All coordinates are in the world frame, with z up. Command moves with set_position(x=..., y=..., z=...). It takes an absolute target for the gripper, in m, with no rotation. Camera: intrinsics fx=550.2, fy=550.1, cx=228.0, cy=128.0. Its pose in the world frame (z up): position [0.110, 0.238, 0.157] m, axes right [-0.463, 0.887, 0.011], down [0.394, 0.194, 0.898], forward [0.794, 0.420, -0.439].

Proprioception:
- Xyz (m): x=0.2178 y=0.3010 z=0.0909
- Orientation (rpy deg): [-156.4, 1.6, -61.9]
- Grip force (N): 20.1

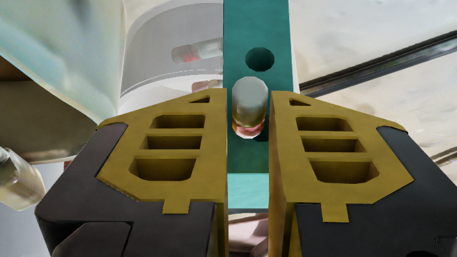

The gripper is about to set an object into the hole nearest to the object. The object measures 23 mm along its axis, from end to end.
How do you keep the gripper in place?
set_position(x=0.2178, y=0.3010, z=0.0909)
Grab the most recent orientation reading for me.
[-156.4, 1.6, -61.9]
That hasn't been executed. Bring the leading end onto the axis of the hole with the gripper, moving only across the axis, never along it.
set_position(x=0.2158, y=0.3048, z=0.0868)
